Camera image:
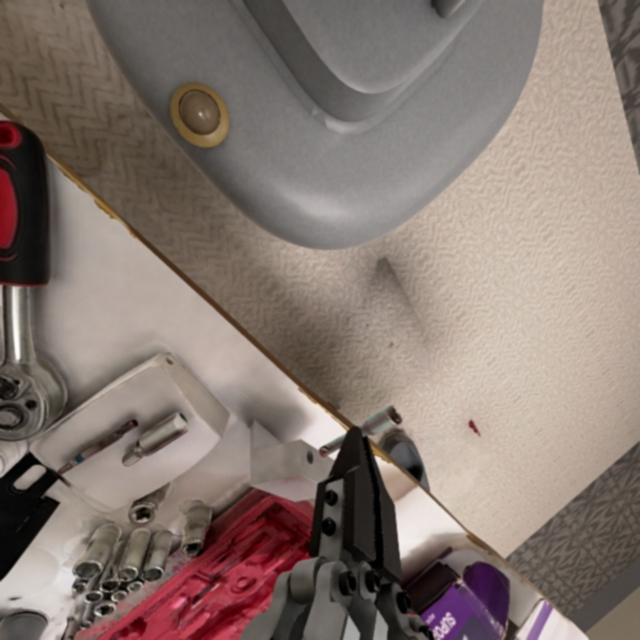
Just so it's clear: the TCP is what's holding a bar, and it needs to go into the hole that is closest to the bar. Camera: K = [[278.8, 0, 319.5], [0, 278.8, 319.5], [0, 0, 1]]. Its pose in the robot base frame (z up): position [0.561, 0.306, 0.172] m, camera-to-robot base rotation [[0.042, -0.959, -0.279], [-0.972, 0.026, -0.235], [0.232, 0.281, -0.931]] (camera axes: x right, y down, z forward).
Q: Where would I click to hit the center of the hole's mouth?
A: (310, 457)
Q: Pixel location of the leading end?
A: (321, 452)
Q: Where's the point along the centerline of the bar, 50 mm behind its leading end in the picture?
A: (399, 412)
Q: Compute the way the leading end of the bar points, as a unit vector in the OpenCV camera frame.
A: [-0.79, 0.54, 0.28]
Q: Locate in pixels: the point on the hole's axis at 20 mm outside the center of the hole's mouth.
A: (342, 449)
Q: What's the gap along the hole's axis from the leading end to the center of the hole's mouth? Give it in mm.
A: 5.5 mm
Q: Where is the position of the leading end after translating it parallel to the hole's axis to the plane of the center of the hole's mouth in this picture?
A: (312, 454)
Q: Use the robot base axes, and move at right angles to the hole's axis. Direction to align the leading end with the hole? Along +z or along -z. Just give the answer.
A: +z
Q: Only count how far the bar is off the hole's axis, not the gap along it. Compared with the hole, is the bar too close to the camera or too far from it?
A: Too far
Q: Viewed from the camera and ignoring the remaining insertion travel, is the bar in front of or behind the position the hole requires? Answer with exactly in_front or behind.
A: behind
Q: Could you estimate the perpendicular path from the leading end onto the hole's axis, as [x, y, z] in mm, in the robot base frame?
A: [1.3, 2.2, 2.6]
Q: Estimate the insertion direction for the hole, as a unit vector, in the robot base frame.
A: [-0.48, 0.78, -0.41]
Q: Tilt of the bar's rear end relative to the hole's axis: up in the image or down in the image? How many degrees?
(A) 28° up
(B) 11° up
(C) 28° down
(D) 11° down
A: B
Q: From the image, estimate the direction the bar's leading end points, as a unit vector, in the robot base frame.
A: [-0.63, 0.72, -0.29]
